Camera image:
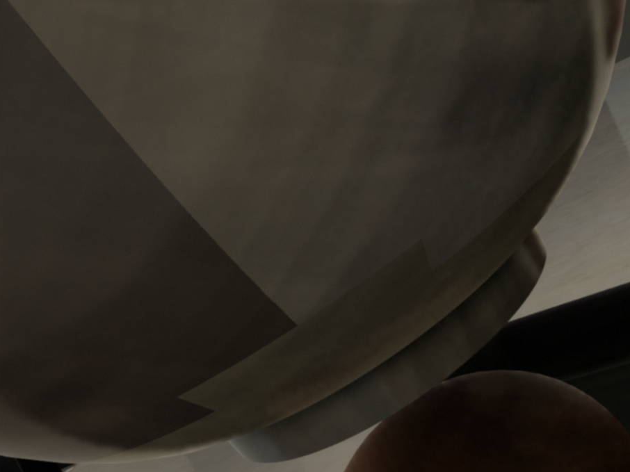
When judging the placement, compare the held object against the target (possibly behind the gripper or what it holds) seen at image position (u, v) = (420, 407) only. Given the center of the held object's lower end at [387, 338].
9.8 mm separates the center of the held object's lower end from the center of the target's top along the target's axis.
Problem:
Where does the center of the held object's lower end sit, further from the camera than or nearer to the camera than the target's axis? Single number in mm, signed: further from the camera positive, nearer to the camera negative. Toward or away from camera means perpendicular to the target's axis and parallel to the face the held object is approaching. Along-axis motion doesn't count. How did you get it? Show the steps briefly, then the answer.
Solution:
Bottom at [387, 338], target at [420, 407]
Gap along the axis ≈ 9.8 mm
Pushed straight on, it lands at [423, 407]
Its miss has a component of 1.3 px nearer to the camera
Scale that way ≈ 2.16 px/mm
Offset = 1.3 / 2.16 = 0.6 mm
So: -0.6

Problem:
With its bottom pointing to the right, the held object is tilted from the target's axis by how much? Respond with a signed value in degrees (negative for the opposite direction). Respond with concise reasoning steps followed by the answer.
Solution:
Bottom at [387, 338]
30 mm back along its center line: [243, 134]
If it were straight, that would be at [270, 117]
The difference has a component of 31.0 px to the left
At about 8.66 px/mm, that's 31.0 / 8.66 = 3.6 mm
Its rear end leans asin(3.6 / 30) = 7° that way, so its bottom points to the right
So: +7

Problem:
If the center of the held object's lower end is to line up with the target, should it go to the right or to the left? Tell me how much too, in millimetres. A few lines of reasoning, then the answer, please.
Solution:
Bottom at [387, 338], target at [420, 407]
Gap along the axis ≈ 9.8 mm
Pushed straight on, it lands at [423, 407]
Its miss has a component of 2.4 px to the right
Scale that way ≈ 7.99 px/mm
Offset = 2.4 / 7.99 = 0.3 mm
So: Left, 0.3 mm

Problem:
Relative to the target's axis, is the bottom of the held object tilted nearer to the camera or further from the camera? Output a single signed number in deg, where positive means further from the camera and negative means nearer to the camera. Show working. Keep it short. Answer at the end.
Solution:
If it were straight, the held object would be seen about 78° from end-on
It's seen about 72° from end-on
Its rear end leans 78 - 72 = 6° nearer to the camera, so its bottom points further from the camera
So: +6
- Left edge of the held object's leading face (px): [234, 442]
